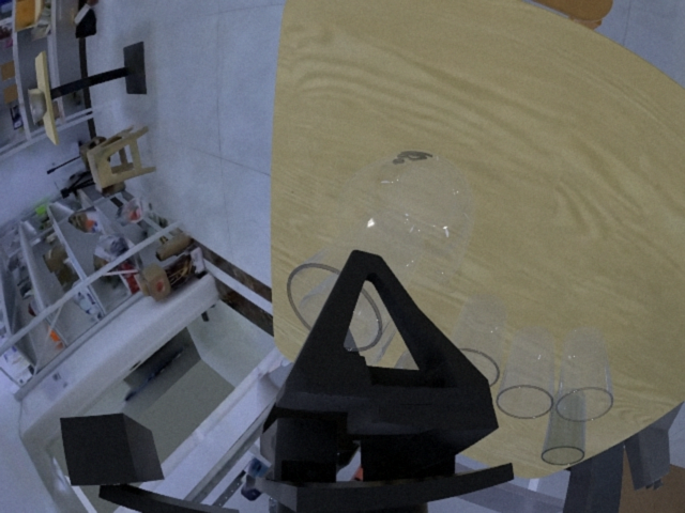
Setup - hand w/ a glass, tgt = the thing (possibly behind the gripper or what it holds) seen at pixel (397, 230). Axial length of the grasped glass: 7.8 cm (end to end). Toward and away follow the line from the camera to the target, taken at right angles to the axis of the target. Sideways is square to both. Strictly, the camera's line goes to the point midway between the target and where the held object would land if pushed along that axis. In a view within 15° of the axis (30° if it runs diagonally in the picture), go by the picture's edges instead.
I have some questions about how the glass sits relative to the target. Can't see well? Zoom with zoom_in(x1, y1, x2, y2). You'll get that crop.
zoom_in(320, 130, 570, 380)
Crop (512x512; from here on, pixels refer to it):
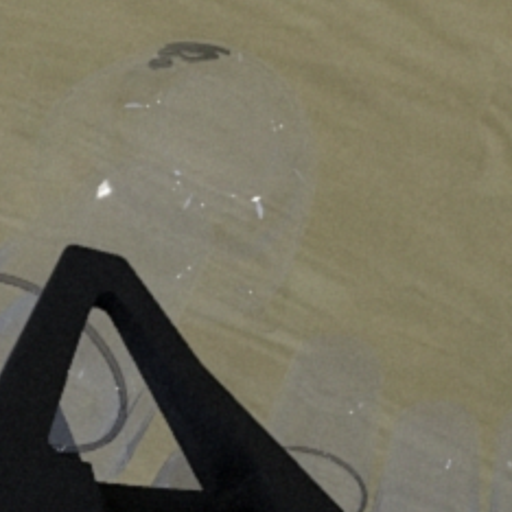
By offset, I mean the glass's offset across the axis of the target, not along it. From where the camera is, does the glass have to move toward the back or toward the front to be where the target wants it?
front
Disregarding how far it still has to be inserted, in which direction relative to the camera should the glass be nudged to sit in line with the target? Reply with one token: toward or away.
toward
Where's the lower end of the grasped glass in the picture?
(146, 223)
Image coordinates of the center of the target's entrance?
(158, 205)
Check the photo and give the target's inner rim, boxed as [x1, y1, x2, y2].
[39, 69, 297, 320]
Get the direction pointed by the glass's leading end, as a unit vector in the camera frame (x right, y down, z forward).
[0.50, -0.50, 0.71]
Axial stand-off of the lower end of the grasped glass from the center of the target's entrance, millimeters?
3 mm
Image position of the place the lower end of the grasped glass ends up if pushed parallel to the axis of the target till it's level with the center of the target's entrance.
(149, 219)
